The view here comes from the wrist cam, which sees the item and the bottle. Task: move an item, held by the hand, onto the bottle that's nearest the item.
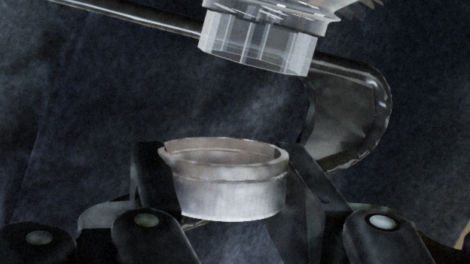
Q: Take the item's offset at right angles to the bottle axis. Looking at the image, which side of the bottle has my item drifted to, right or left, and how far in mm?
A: Left, 0.9 mm
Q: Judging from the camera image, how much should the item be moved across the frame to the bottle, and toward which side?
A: 0.9 mm toward the right
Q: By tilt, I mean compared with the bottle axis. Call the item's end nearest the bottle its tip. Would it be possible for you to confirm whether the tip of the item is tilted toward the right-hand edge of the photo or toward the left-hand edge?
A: It is tilted toward the left-hand edge.
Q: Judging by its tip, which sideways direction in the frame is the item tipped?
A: Left
